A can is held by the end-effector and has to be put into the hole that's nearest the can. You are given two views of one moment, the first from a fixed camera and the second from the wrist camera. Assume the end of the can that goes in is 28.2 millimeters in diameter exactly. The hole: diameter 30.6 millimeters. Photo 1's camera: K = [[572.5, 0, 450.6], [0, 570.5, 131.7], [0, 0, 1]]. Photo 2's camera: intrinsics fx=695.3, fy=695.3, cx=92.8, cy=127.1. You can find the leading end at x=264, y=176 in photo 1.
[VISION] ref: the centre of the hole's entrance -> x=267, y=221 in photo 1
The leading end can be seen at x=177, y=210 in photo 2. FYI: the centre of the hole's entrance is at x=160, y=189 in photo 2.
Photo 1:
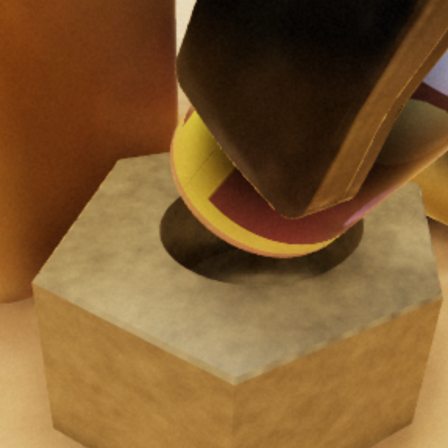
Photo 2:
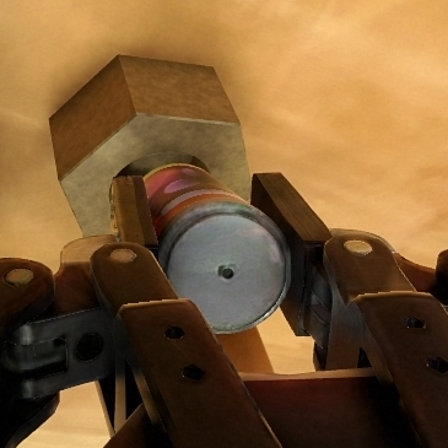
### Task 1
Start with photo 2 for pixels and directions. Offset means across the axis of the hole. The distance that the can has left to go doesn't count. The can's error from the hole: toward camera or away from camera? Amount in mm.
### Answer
Toward camera, 0.8 mm.

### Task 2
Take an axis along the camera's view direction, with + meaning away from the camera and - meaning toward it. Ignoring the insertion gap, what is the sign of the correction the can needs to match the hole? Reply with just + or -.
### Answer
+

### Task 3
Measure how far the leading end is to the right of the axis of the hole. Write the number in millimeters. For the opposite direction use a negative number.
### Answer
2.9

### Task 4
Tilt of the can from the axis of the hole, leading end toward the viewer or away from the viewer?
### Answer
away

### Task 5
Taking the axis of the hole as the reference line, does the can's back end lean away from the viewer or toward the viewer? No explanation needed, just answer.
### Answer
toward
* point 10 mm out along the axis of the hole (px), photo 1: x=271, y=167
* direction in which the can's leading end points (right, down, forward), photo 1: [-0.66, 0.54, 0.53]
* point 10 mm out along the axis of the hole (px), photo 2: x=168, y=214
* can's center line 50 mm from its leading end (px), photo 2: x=211, y=265
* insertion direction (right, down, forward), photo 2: [-0.15, -0.64, 0.75]
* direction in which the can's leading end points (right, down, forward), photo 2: [-0.02, -0.11, 0.99]
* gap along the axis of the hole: 10.1 mm
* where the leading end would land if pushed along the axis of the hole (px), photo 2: x=169, y=184
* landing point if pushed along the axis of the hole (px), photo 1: x=260, y=231

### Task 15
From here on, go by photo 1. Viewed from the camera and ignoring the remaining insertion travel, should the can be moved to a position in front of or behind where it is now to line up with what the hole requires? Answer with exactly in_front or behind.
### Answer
behind

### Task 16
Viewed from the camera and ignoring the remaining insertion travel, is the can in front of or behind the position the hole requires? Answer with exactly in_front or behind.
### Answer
in_front
